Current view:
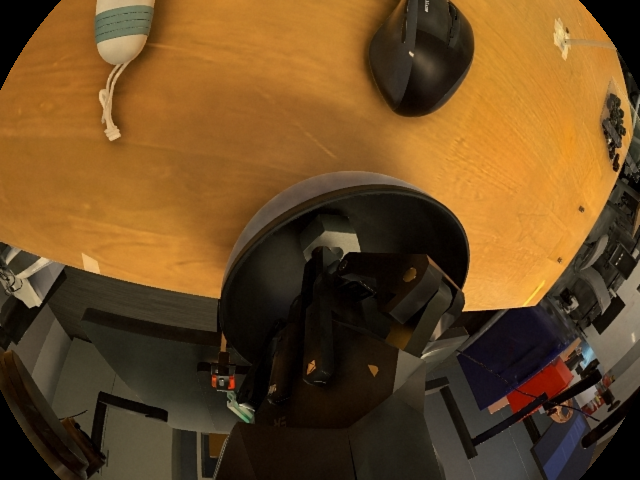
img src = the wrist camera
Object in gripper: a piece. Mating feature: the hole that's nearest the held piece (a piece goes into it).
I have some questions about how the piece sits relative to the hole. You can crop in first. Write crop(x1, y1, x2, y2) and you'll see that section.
crop(280, 180, 380, 280)
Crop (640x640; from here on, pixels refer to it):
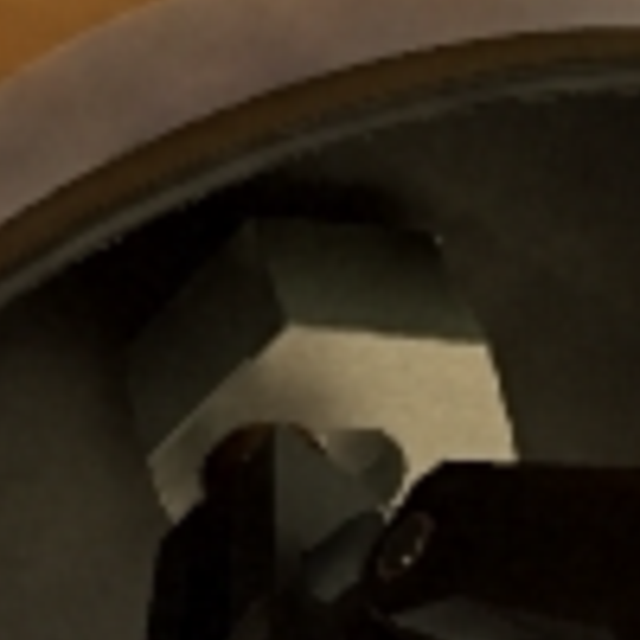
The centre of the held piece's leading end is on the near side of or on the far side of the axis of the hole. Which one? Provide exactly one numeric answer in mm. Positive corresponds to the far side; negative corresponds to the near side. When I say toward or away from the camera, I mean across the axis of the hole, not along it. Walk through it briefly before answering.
Leading end at (263, 469), hole at (343, 478)
Gap along the axis ≈ 1.9 mm
Pushed straight in, it lands at (260, 459)
Its miss has a component of 43.5 px to the near side
Scale that way ≈ 6.28 px/mm
Offset = 43.5 / 6.28 = 6.9 mm
So: -6.9
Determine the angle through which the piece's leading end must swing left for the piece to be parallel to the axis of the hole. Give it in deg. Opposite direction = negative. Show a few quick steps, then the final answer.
Leading end at (263, 469)
10 mm back along its center line: (279, 525)
If it were straight, that would be at (279, 525)
The difference has a component of 0.2 px left
At about 8.91 px/mm, that's 0.2 / 8.91 = 0.0 mm
Its back end leans asin(0.0 / 10) = 0° that way
So: 0
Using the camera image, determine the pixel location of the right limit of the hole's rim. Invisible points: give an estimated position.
(406, 458)
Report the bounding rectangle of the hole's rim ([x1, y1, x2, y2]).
[278, 426, 406, 528]
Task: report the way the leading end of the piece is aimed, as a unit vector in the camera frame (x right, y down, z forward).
[-0.18, -0.59, 0.79]
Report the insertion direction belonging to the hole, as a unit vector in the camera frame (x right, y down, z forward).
[-0.18, -0.59, 0.79]
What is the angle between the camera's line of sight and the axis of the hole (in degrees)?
42 degrees
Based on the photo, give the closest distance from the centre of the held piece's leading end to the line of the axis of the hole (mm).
11.2 mm
